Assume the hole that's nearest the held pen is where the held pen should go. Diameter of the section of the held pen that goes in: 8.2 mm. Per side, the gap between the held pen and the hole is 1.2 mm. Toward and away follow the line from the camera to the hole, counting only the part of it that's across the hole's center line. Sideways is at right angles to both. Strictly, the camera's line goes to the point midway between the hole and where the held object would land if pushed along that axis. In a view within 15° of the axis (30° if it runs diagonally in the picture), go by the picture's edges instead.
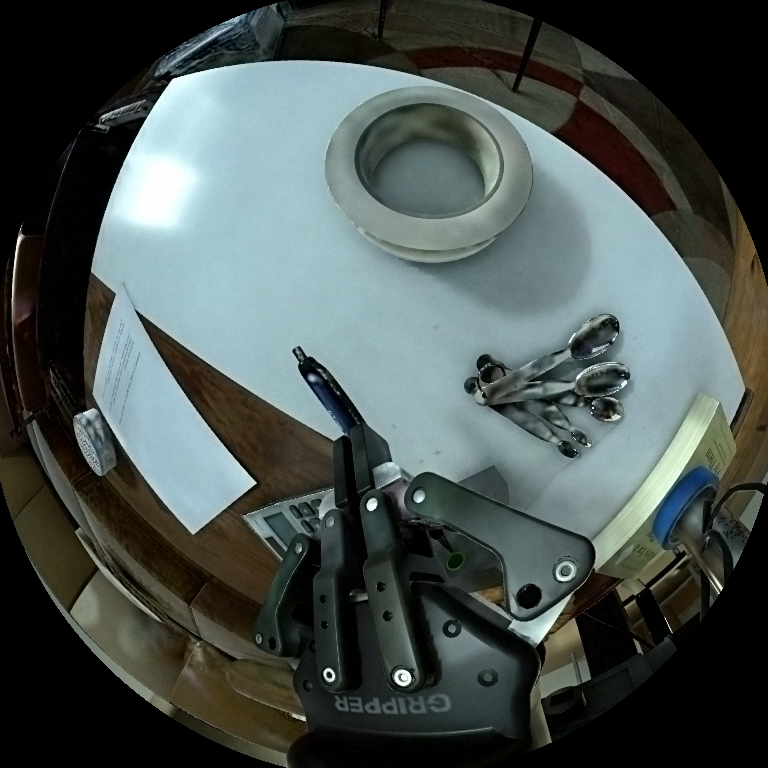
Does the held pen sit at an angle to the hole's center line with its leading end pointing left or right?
left
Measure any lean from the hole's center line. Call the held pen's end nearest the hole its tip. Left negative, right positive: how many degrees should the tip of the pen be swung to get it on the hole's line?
6°
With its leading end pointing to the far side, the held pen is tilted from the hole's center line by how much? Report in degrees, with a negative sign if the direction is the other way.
-3
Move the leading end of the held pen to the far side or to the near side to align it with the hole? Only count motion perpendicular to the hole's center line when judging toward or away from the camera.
near side
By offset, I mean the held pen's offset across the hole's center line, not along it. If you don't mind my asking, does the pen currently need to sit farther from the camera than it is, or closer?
closer
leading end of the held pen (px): (452, 552)
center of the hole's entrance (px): (455, 561)
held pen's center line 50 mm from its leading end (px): (405, 495)
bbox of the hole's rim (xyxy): [447, 553, 463, 568]
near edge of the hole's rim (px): (460, 565)
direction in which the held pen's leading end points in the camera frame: [0.58, 0.81, 0.05]
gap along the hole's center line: 0 mm
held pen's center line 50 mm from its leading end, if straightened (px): (399, 504)
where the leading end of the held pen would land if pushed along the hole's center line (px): (452, 552)
